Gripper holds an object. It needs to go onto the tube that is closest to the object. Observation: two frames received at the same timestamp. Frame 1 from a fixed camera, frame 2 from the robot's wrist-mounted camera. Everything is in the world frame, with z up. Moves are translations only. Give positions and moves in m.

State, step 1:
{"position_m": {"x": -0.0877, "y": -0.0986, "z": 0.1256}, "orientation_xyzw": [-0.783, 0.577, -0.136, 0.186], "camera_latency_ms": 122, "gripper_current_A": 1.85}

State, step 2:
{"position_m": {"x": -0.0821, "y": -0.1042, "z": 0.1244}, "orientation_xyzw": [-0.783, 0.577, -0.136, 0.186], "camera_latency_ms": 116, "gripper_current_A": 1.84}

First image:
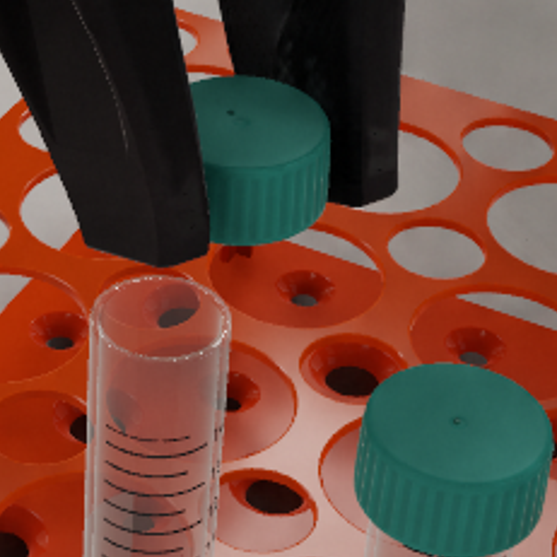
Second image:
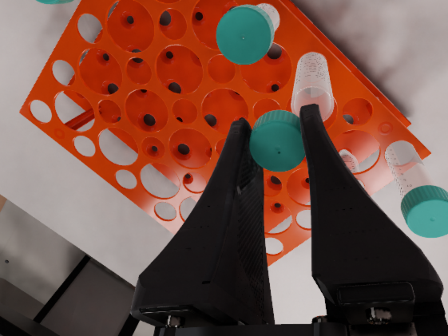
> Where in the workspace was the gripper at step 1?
{"x": -0.0877, "y": -0.0986, "z": 0.1256}
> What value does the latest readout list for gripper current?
1.84 A
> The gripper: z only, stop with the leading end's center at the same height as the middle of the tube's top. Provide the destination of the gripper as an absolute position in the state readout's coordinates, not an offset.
{"x": -0.0821, "y": -0.1042, "z": 0.1150}
